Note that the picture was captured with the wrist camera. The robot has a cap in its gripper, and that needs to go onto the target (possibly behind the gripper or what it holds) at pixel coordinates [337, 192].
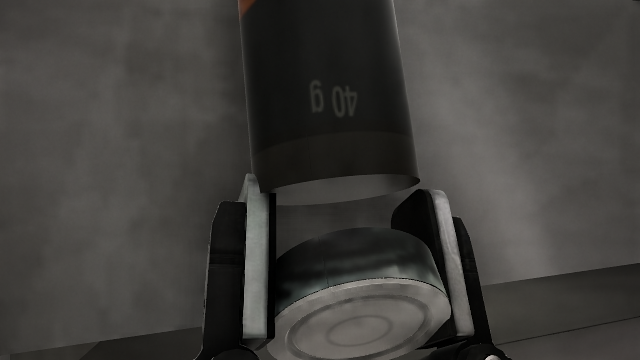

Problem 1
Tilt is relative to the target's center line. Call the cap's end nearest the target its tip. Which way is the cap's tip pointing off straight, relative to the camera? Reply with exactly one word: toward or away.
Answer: away
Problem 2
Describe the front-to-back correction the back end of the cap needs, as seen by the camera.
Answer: Leaning away from the camera
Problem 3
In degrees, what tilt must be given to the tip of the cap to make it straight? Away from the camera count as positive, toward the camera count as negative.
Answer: -32.7°
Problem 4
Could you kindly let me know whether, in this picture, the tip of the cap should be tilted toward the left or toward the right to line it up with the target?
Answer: The tip should be tilted toward the right.
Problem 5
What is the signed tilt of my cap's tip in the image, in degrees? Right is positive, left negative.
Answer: -4.9°
